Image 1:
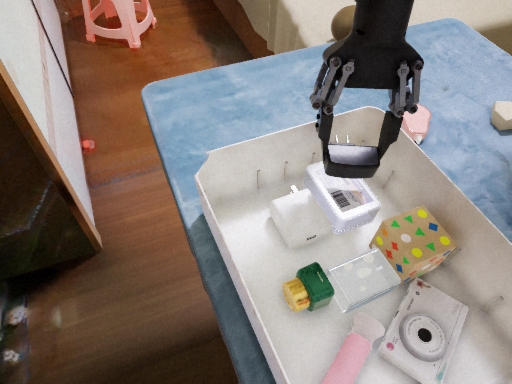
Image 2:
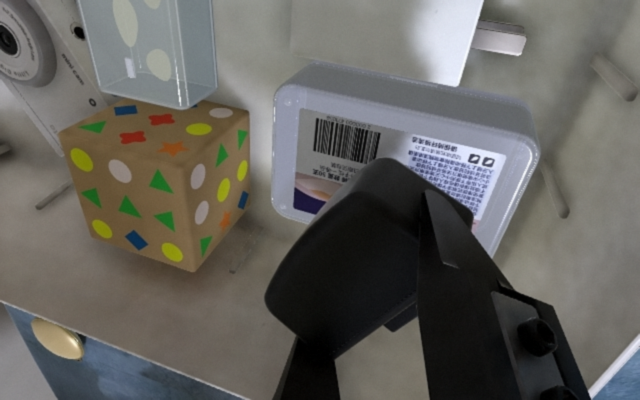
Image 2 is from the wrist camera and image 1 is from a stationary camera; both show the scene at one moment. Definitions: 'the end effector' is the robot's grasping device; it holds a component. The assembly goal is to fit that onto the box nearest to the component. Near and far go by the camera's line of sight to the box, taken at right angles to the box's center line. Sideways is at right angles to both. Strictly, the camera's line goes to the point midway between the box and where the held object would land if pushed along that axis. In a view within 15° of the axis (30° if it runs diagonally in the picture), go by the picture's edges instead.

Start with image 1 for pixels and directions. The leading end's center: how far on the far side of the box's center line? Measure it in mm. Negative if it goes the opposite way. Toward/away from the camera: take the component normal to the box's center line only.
0.3

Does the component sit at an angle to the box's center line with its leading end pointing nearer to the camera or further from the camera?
further

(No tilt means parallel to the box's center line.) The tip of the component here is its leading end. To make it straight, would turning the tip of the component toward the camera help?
Yes

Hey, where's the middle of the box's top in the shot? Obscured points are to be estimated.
(342, 185)

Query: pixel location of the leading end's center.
(348, 168)

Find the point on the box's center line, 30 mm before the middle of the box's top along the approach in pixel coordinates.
(348, 169)

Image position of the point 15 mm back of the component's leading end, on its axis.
(351, 160)

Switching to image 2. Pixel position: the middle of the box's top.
(383, 184)

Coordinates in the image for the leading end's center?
(365, 237)

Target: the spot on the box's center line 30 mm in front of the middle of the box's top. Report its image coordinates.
(364, 234)

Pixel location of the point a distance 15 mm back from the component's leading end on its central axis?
(348, 268)

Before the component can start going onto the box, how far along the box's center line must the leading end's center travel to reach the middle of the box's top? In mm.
31.5 mm

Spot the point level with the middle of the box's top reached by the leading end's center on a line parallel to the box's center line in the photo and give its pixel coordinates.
(385, 184)

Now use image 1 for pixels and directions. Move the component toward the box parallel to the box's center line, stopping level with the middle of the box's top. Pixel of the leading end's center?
(342, 185)
